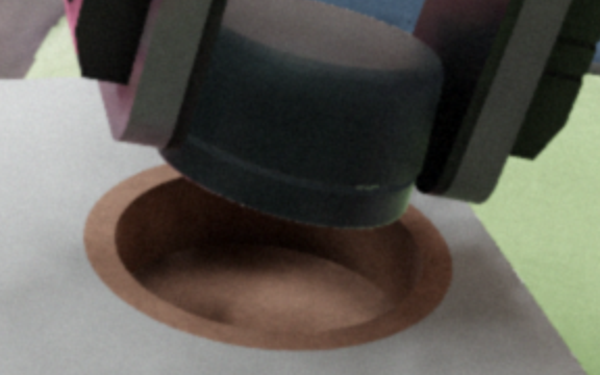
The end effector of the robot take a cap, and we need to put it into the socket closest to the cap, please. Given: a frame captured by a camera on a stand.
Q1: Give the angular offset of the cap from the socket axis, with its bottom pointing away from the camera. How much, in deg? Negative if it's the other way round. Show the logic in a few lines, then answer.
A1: If it were straight, the cap would be seen about 61° from end-on
It's seen about 72° from end-on
Its rear end leans 72 - 61 = 11° away from the camera, so its bottom points towards the camera
Answer: -11
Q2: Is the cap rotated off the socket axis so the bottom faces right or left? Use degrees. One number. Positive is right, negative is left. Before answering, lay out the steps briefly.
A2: Bottom at [279, 178]
10 mm back along its center line: [301, 95]
If it were straight, that would be at [289, 99]
The difference has a component of 11.4 px right
At about 9.09 px/mm, that's 11.4 / 9.09 = 1.3 mm
Its rear end leans asin(1.3 / 10) = 7° that way, so its bottom points left
Answer: -7
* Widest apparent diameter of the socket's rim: 309 px
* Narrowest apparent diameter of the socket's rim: 159 px
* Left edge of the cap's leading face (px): [152, 147]
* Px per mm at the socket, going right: 8.8
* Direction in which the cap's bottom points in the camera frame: [-0.24, 0.92, 0.32]
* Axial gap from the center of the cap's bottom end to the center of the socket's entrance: 8.6 mm
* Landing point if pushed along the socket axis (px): [271, 243]
